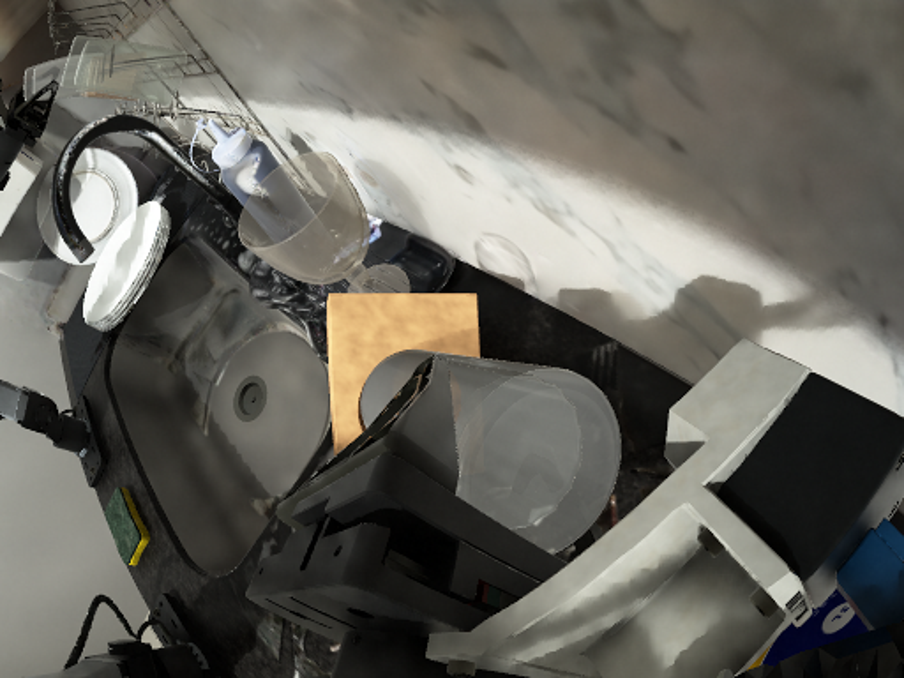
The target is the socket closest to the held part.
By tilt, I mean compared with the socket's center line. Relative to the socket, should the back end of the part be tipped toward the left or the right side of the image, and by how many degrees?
Toward the left side, 2 degrees

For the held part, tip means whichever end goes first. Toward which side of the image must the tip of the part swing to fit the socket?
Right

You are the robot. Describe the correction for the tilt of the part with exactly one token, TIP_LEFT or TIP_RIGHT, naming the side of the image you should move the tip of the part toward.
TIP_RIGHT

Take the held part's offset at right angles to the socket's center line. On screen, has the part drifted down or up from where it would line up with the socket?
Up

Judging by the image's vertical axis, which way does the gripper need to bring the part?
Down

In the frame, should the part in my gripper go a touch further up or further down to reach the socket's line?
down

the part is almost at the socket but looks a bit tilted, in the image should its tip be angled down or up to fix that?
its tip should be angled down.

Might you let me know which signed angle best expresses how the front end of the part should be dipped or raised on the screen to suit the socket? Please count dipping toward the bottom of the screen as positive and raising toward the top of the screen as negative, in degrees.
+3°

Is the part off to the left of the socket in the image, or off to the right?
It's off to the left.
